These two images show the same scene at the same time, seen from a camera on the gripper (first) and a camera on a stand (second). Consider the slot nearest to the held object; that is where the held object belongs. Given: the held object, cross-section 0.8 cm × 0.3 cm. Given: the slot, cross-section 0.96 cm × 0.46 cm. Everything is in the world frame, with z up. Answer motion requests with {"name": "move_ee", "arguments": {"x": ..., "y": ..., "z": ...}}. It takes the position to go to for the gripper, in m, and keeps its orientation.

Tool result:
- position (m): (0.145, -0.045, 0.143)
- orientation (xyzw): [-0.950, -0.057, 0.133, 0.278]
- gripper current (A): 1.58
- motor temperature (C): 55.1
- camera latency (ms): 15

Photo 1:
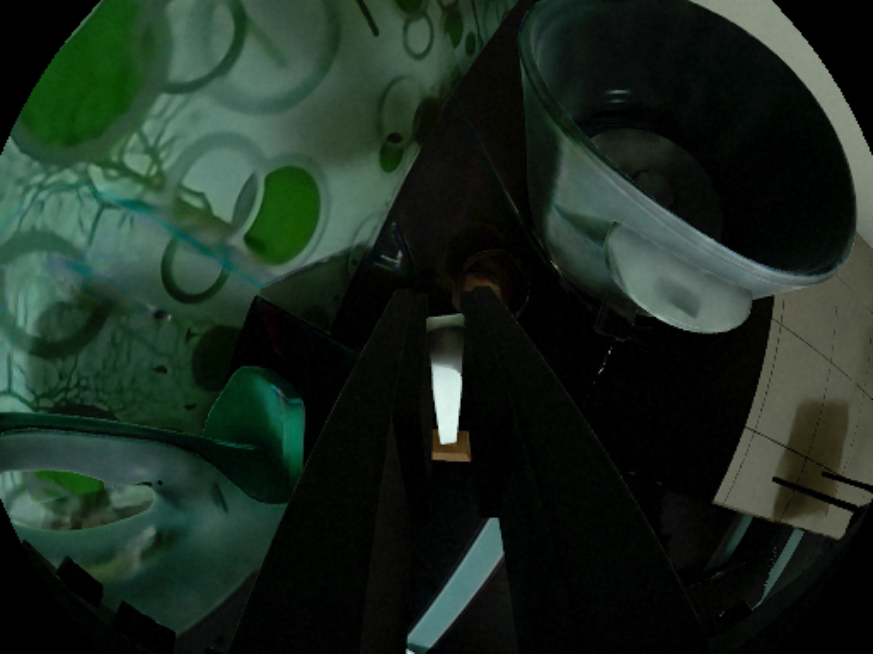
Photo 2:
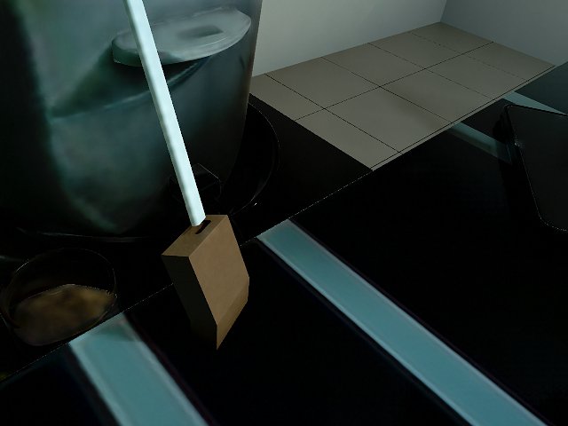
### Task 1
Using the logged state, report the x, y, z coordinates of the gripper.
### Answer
(0.145, -0.045, 0.143)

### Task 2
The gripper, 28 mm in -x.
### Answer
{"name": "move_ee", "arguments": {"x": 0.117, "y": -0.045, "z": 0.143}}
